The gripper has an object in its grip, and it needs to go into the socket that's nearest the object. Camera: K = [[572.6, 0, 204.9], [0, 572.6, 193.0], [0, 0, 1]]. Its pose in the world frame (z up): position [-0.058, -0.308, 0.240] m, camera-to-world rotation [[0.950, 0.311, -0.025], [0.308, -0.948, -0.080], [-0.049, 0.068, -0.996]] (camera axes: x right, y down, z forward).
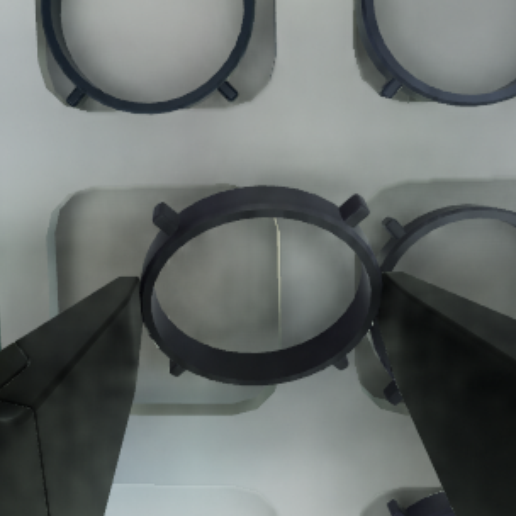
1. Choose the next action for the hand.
Swing the object's back end 3.2 deg to the left and 28.4 deg toward the top of the picture, pivoting on its leading end. Shift the object 20 mm to the left and 7 mm toward the bottom of the picture. Then push it straight in.

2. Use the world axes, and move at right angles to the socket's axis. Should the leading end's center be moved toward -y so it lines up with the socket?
Yes

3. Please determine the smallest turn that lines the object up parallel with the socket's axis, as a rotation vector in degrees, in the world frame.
[-26, -12, 0]

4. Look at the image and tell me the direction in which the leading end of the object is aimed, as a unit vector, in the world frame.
[-0.20, 0.44, -0.88]
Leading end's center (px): [257, 281]
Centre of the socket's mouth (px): [163, 301]
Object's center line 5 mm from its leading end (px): [259, 298]
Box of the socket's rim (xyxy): [43, 181, 283, 416]
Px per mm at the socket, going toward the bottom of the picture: 4.4
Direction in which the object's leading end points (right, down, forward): [-0.01, -0.53, 0.84]
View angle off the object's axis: 41.4 deg
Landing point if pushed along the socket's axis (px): [255, 269]
